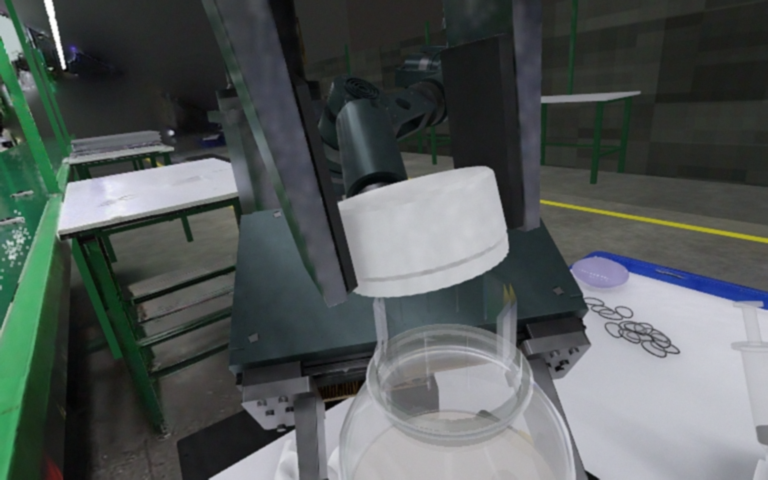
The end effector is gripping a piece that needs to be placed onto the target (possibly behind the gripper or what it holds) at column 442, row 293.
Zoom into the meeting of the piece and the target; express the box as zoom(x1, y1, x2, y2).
zoom(250, 120, 550, 420)
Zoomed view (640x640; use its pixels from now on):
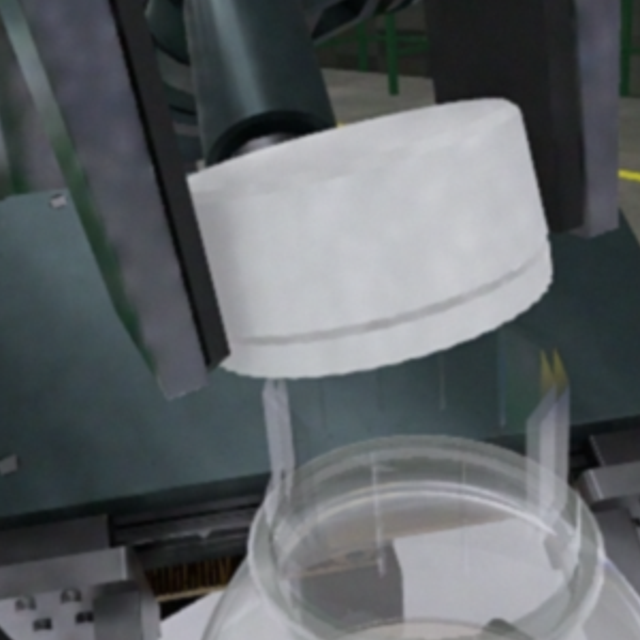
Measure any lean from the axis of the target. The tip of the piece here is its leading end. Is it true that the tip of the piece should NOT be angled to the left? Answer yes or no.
no
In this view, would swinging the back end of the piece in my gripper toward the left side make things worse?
Yes
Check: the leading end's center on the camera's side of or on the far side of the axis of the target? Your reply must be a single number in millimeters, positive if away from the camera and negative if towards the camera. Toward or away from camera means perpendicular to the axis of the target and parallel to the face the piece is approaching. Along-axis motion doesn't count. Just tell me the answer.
2.8
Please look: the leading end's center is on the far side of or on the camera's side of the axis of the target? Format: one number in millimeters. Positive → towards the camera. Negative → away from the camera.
-2.8
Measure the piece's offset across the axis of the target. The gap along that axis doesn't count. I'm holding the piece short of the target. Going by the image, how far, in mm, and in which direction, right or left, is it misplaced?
3.5 mm, left
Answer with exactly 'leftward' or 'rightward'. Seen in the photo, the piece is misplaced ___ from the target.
leftward
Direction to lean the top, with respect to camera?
Toward the camera.
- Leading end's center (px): (375, 304)
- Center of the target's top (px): (411, 369)
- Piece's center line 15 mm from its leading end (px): (343, 174)
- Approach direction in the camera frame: [0.10, 0.93, 0.35]
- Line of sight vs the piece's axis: 73°
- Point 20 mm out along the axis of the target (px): (402, 196)
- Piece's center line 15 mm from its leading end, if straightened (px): (367, 174)
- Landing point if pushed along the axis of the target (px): (379, 359)
